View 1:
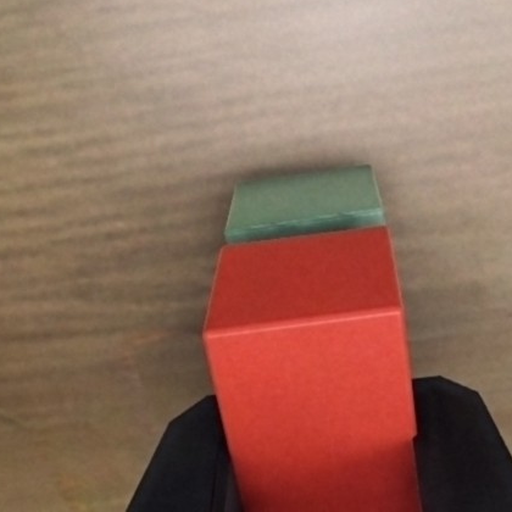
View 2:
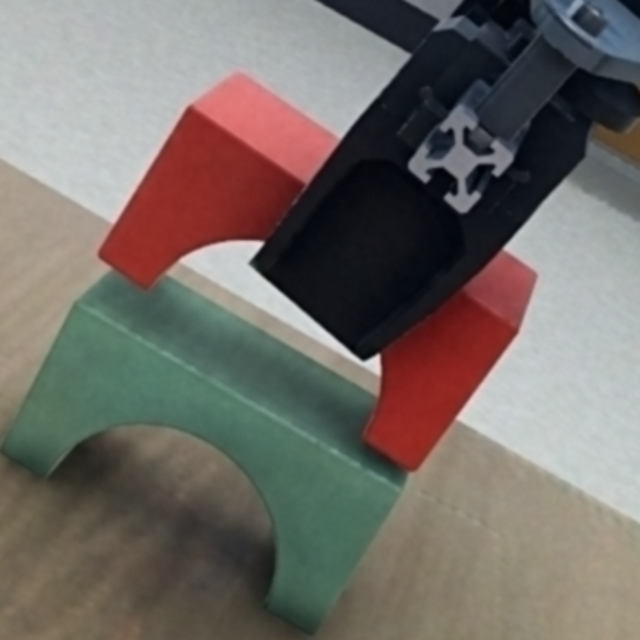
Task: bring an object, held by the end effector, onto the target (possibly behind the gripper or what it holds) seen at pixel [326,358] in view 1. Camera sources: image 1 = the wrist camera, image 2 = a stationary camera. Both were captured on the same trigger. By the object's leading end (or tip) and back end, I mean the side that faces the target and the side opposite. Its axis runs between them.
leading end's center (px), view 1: (326, 373)
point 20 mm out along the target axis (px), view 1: (329, 414)
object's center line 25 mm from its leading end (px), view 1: (328, 460)
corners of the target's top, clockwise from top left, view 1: (221, 229), (385, 206), (418, 473), (273, 494)
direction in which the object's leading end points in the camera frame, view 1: [-0.05, -0.42, 0.91]
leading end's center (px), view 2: (274, 336)
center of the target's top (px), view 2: (258, 364)
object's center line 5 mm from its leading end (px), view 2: (290, 312)
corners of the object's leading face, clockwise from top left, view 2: (93, 256), (149, 209), (441, 409), (413, 476)
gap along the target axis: 0.57 cm
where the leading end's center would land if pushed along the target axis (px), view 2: (258, 364)
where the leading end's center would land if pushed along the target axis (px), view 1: (325, 358)
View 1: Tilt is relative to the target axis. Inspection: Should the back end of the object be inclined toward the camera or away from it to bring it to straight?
The back end should be inclined 5° toward the camera.
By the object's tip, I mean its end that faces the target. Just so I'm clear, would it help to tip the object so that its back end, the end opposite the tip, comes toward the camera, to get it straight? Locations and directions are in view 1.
Yes
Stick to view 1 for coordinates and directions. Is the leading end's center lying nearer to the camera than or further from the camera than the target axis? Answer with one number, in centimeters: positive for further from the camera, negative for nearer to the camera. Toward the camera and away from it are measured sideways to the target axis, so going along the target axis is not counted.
0.00
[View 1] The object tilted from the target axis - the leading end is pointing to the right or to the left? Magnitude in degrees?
right, 1 degree
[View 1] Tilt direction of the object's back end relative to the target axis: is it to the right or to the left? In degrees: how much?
left, 1 degree
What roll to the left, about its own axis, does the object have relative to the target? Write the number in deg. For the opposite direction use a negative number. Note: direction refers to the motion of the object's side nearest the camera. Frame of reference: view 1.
0
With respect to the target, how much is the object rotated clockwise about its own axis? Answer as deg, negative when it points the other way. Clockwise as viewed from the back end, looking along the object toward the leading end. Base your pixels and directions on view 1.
0
